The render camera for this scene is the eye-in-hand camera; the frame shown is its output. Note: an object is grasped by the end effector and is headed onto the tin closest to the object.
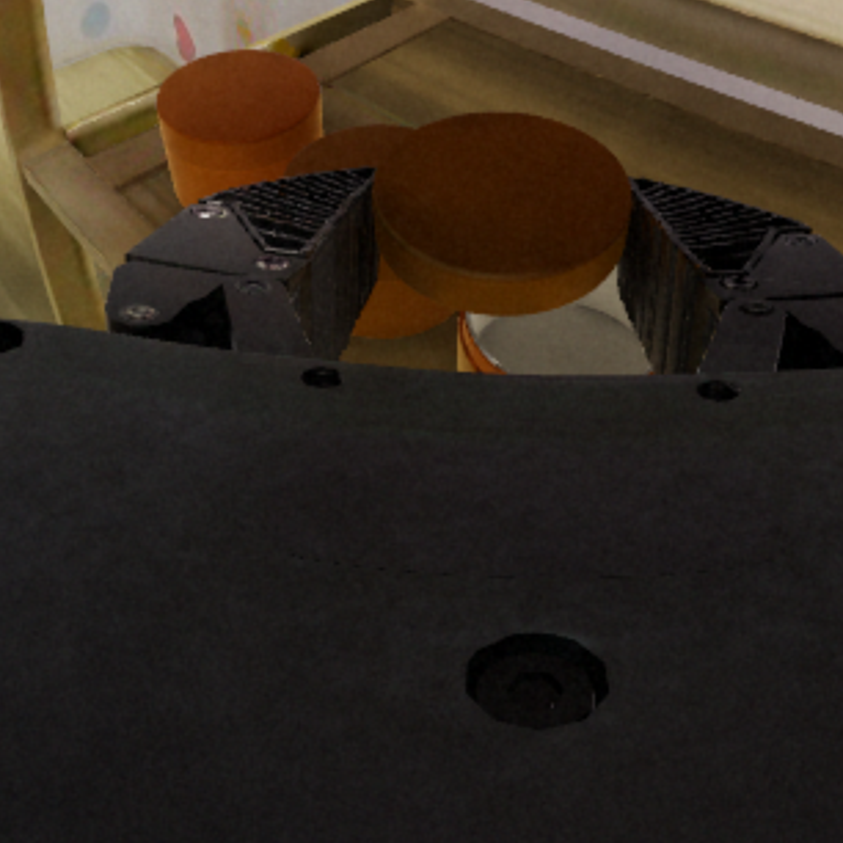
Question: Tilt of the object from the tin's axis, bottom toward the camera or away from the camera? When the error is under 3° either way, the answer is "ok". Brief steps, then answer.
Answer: If it were straight, the object would be seen about 47° from end-on
It's seen about 47° from end-on
Its top leans 47 - 47 = 0°
Final answer: ok
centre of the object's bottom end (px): [500, 222]
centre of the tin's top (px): [572, 306]
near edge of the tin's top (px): [565, 394]
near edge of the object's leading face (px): [482, 315]
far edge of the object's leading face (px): [514, 149]
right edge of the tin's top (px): [681, 315]
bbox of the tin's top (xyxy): [463, 234, 680, 393]
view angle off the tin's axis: 42°
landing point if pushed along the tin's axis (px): [494, 303]
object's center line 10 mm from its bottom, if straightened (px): [503, 186]
